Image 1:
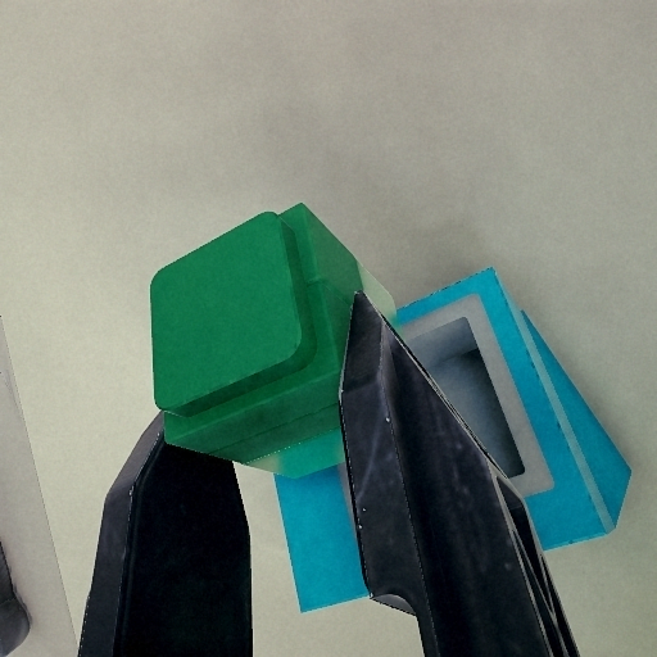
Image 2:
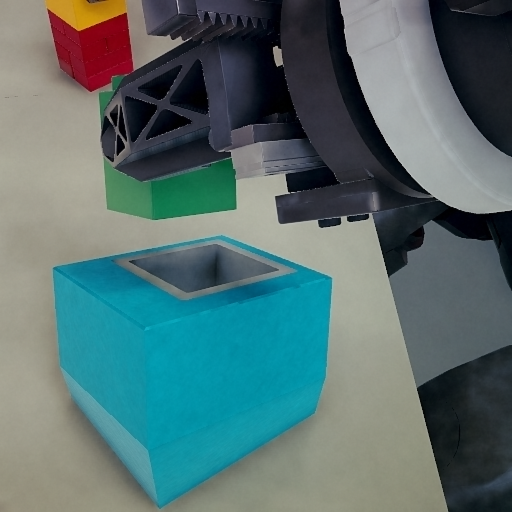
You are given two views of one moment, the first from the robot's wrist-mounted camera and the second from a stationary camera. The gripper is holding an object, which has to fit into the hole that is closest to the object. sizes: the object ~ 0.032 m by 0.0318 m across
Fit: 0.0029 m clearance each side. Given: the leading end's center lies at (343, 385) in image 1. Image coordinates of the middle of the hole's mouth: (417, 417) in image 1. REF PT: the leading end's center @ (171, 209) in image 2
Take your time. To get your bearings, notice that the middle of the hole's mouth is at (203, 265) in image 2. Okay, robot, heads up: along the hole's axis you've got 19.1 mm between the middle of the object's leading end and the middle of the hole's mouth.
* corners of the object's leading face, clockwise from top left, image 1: (272, 348), (392, 295), (432, 431), (293, 479)
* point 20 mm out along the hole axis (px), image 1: (384, 404)
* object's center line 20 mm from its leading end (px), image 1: (295, 356)
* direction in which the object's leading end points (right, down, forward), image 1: [0.47, 0.36, 0.80]
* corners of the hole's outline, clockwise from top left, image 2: (127, 261), (216, 243), (280, 269), (187, 293)
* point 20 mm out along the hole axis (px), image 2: (203, 208)
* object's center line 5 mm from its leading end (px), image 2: (170, 194)
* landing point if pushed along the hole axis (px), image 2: (171, 263)
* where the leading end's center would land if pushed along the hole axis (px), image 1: (379, 399)
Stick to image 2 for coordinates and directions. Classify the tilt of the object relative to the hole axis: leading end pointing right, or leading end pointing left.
right
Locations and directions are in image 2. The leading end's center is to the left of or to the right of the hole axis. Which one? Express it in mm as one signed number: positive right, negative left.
-11
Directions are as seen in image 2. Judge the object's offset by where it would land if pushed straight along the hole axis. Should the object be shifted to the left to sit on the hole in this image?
No
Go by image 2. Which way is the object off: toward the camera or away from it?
Away from the camera, 2 mm.
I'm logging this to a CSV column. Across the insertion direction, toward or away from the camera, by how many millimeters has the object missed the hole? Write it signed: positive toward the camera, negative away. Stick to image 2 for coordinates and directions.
-2
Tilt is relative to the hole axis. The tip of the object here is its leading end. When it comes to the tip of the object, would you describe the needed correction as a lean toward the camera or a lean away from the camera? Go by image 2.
Away
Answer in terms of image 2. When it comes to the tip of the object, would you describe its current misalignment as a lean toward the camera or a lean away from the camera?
Toward
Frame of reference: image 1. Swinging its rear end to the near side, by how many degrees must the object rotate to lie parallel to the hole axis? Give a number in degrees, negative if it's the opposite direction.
2
